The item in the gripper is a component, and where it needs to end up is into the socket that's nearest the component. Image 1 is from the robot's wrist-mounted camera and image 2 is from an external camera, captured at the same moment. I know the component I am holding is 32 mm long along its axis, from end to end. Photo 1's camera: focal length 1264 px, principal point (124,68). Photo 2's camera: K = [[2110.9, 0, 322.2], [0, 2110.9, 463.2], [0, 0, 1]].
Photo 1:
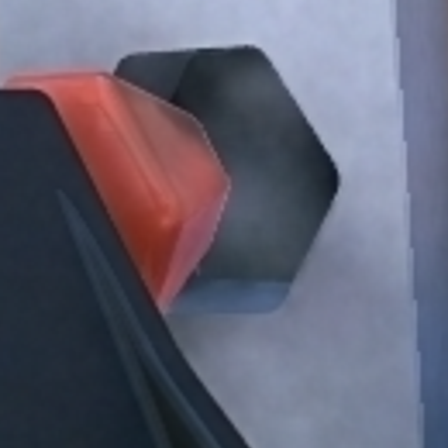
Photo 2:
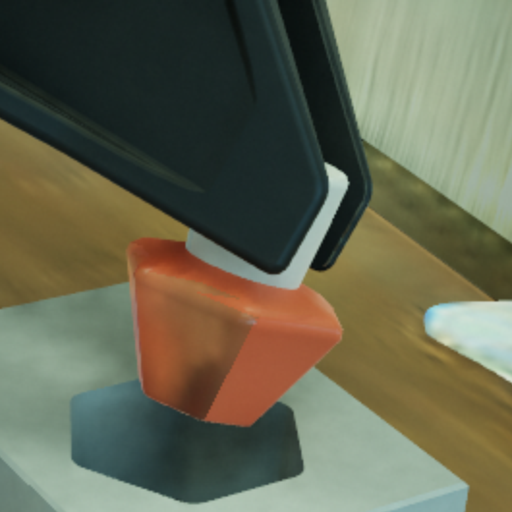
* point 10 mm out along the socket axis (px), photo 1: (157,191)

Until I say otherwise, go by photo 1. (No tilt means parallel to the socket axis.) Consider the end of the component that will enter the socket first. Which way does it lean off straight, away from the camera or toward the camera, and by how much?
Toward the camera, 21°

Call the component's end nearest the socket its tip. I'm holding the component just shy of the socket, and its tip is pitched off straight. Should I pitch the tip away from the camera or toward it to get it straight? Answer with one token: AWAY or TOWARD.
AWAY
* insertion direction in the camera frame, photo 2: [-0.11, 0.85, 0.51]
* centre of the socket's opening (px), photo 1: (197,181)
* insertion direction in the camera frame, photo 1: [0.45, -0.03, 0.89]

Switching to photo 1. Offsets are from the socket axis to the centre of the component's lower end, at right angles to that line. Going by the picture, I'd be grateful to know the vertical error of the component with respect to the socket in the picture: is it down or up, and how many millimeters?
Up, 0.6 mm

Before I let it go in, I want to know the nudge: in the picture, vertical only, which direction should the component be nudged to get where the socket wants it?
Down
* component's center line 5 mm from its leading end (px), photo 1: (141,189)
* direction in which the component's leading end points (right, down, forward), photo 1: [0.72, -0.12, 0.68]

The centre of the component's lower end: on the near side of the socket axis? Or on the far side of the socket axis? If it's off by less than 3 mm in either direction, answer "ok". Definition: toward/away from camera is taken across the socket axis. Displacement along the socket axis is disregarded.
ok

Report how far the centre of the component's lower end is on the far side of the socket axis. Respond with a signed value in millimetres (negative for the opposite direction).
0.2
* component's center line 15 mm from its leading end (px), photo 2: (234,288)
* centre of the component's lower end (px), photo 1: (176,180)
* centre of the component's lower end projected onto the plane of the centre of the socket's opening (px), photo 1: (193,175)
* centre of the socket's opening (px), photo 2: (185,434)
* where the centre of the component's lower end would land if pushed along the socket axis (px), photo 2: (190,435)
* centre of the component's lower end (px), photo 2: (193,403)
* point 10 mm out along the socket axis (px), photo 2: (192,362)
